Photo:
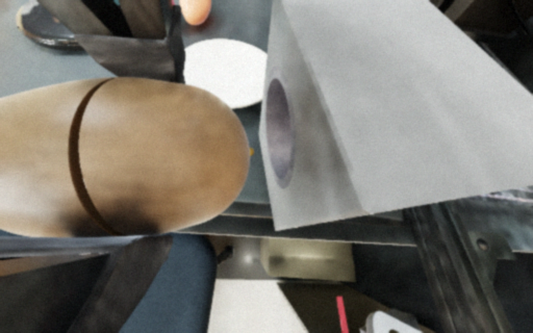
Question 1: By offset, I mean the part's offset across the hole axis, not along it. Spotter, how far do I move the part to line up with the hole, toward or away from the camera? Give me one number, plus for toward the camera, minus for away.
-23.7 mm

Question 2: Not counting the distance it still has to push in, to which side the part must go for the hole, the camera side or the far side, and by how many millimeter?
To the far side, 23.7 mm.

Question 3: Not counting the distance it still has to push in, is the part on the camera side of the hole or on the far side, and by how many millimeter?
On the camera side, 23.7 mm.

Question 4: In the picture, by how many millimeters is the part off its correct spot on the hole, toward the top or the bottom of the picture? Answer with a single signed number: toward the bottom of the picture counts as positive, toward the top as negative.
+7.3 mm

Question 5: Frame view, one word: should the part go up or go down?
up

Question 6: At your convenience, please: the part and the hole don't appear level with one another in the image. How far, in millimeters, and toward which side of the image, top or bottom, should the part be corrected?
Toward the top, 7.3 mm
